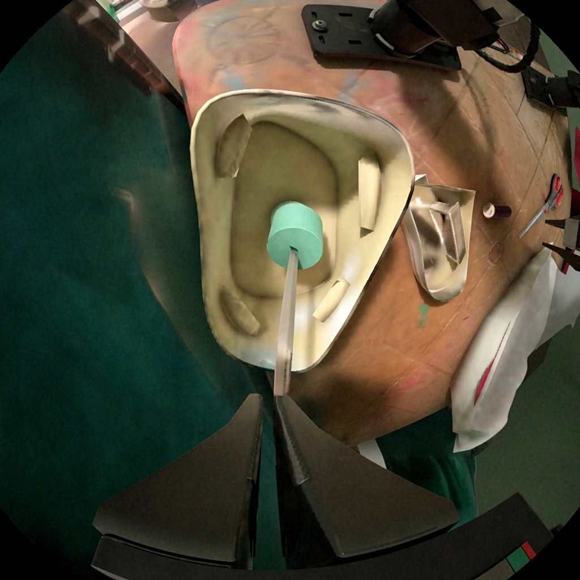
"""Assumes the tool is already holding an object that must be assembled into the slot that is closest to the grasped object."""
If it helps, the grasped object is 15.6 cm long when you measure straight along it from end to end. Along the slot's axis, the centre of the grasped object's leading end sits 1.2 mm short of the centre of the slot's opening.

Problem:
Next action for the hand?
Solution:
Tilt the object's back end 11.7 degrees away from the camera, pivoting on its leading end. Shift the object 1.9 mm toward the camera. Then guide it straight in.
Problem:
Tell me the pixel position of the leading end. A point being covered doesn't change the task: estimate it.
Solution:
(294, 253)
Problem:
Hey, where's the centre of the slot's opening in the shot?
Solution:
(294, 250)
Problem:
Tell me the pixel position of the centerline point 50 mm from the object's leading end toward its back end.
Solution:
(291, 291)
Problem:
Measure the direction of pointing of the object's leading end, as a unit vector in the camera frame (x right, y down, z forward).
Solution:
[0.06, -0.62, 0.78]
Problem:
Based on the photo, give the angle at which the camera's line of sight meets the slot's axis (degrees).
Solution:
41.0 degrees
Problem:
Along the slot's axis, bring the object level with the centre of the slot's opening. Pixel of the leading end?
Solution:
(294, 252)
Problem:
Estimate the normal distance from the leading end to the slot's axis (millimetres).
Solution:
1.9 mm
